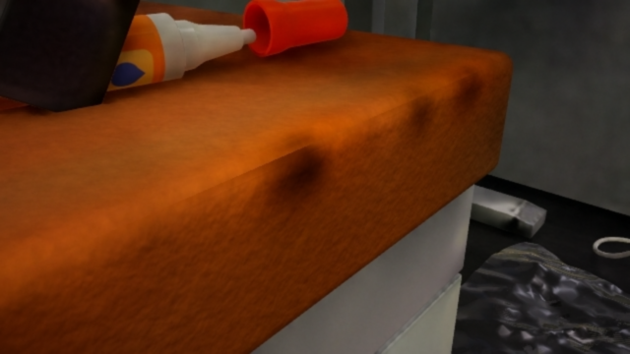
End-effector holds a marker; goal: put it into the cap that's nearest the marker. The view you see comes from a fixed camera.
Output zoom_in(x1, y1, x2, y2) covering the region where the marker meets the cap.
zoom_in(170, 0, 310, 140)
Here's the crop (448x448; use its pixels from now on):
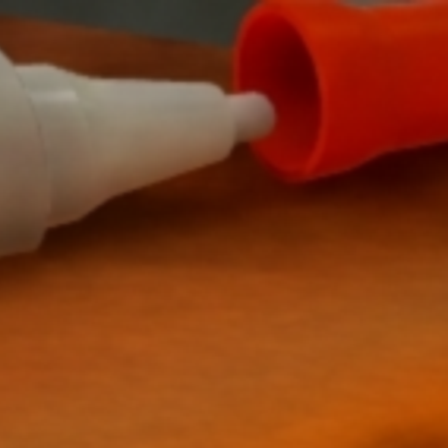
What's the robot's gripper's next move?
It's lined up and straight, so guide it straight in.
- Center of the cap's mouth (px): (278, 93)
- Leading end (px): (268, 114)
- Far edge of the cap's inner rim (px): (240, 99)
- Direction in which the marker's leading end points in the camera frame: [0.78, -0.27, 0.56]
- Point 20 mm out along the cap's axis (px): (58, 124)
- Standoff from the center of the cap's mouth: 1 mm
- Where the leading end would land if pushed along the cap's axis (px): (279, 112)
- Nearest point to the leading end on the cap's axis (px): (267, 95)
